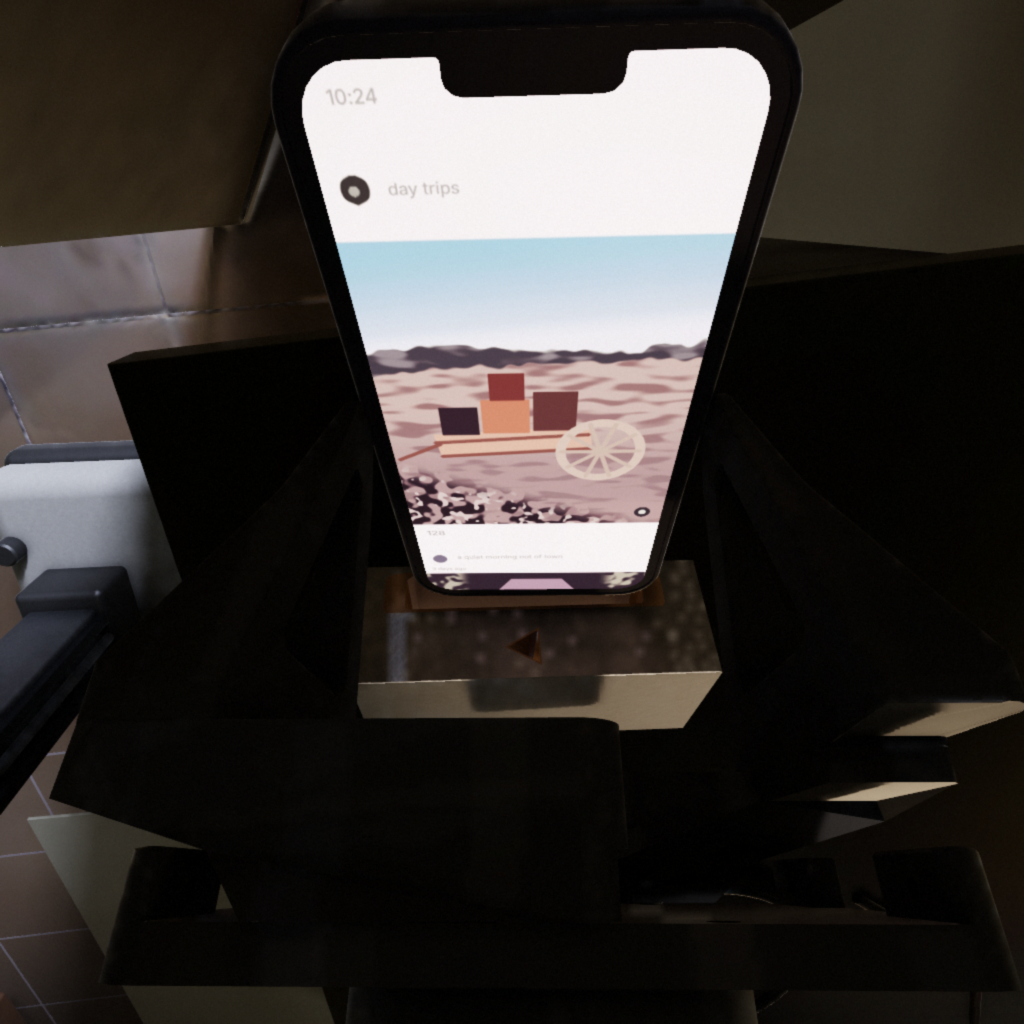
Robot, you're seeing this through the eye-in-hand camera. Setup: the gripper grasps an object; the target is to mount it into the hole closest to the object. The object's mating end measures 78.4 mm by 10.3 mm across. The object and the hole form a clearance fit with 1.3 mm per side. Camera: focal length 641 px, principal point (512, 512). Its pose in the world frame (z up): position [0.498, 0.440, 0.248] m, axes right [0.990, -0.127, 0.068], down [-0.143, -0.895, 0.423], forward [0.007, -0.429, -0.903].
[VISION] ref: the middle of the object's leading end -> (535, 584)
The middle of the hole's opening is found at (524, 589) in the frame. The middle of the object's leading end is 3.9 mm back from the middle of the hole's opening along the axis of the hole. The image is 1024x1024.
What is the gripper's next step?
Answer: Swing the object's rear end 4 degrees right, pivoting on its leading end. Twist it 3 degrees counterclockwise, as seen from its rear end. Move the object 3.5 mm left. Then push it straight in.
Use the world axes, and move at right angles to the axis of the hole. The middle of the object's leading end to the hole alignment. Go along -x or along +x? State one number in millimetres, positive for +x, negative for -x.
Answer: -3.4
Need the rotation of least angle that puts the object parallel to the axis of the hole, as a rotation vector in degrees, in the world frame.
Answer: [-1, 2, -3]
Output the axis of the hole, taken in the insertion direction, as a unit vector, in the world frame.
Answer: [-0.11, -0.88, -0.46]
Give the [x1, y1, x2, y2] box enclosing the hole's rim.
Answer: [404, 570, 644, 609]
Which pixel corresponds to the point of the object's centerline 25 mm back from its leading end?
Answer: (535, 543)
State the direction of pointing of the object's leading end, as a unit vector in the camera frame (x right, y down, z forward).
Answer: [0.03, 0.59, 0.81]
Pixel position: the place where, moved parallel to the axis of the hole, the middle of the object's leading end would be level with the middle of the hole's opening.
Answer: (534, 590)
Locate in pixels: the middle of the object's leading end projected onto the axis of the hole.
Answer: (525, 583)
